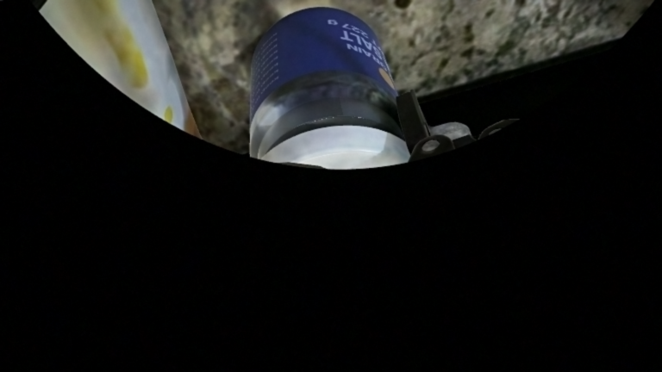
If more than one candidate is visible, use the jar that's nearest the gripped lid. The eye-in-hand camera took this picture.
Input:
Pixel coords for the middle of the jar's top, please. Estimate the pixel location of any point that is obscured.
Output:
[336, 180]
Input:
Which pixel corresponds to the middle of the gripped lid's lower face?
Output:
[337, 193]
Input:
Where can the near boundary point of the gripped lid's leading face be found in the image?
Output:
[325, 125]
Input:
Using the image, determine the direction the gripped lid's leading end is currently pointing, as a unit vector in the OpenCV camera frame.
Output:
[-0.11, -0.73, 0.67]
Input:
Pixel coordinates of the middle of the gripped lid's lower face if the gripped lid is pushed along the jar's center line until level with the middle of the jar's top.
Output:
[335, 181]
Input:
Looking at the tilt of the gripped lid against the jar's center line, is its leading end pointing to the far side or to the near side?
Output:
near side
